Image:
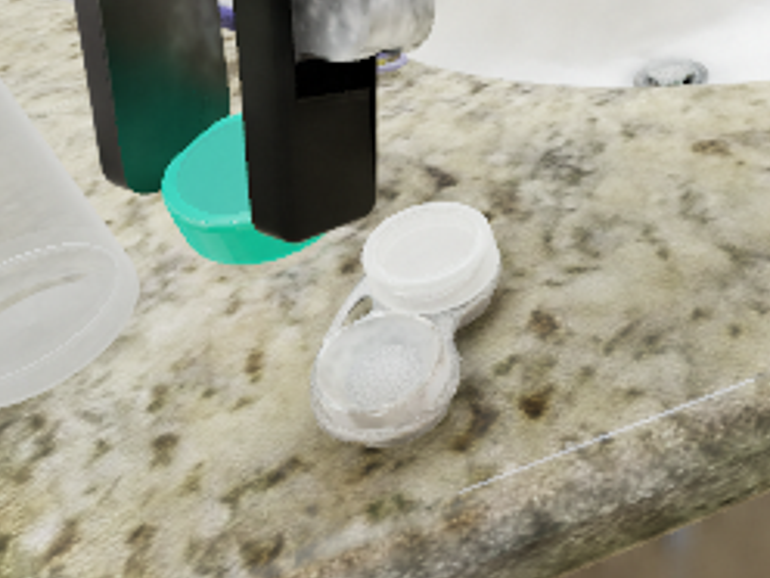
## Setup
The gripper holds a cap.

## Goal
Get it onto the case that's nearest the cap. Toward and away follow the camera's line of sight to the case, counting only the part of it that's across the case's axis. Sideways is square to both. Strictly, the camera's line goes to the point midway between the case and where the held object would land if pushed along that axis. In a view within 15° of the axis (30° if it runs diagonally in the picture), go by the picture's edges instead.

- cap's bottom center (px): (270, 198)
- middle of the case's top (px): (377, 358)
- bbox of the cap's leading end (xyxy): [182, 138, 357, 266]
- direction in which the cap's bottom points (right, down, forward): [0.10, 0.58, 0.81]
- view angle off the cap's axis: 51.8 degrees
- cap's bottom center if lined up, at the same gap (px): (310, 213)
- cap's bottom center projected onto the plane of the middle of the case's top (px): (341, 340)
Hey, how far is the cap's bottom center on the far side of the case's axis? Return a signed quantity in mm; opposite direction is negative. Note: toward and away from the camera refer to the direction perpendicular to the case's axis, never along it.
9
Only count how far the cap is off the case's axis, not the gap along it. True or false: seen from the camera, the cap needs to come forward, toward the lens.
True
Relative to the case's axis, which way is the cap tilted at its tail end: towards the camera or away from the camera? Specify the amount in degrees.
towards, 8.2 degrees
